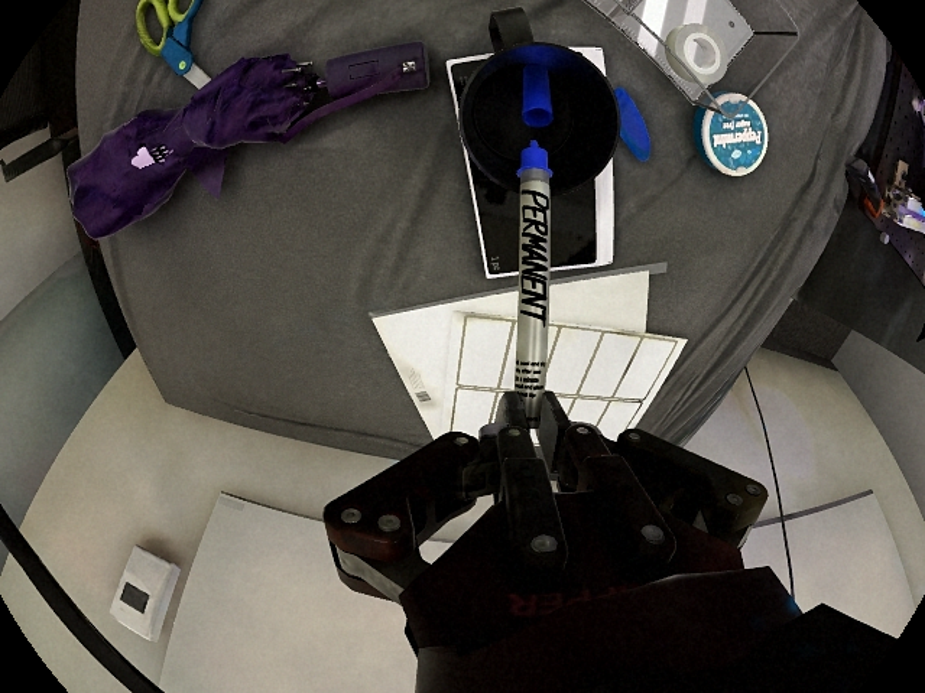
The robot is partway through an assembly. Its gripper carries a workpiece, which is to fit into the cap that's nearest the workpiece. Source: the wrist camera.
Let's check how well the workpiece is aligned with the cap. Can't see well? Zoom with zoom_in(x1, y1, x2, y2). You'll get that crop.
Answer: zoom_in(450, 30, 620, 200)
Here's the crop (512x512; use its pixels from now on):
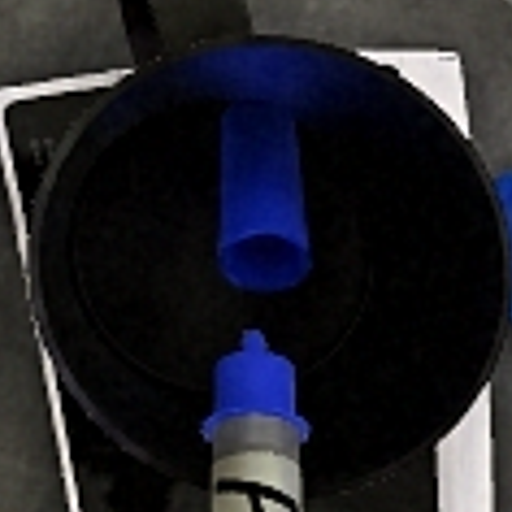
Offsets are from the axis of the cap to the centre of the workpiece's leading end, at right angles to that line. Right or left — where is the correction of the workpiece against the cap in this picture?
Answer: Right
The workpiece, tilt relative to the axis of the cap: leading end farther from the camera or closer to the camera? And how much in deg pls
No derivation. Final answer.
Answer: closer, 11°
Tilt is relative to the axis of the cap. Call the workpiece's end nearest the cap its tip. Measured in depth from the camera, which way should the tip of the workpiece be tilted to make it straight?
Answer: Away from the camera
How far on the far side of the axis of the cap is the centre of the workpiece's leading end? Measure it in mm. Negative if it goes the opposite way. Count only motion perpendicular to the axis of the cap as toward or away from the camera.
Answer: -10.1
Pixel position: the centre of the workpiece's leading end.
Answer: [253, 331]
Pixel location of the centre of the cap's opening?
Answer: [264, 261]
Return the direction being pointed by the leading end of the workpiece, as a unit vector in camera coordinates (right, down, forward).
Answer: [0.04, -1.00, -0.04]
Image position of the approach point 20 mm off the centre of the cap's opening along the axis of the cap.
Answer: [267, 335]
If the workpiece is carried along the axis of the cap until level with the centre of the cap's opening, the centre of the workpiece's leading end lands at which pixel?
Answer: [250, 224]
